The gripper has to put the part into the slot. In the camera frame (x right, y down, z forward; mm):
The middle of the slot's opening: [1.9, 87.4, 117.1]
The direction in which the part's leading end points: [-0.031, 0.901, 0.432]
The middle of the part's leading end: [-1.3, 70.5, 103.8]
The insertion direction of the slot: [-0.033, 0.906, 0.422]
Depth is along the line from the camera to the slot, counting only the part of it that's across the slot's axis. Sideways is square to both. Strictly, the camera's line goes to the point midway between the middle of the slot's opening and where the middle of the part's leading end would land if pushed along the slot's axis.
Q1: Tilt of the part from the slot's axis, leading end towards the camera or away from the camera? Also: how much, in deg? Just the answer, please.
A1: away, 1°

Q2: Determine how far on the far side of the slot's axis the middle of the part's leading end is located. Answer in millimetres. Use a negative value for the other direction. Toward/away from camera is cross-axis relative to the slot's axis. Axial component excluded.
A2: -5

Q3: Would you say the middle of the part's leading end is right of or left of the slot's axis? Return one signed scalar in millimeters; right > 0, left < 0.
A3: -4
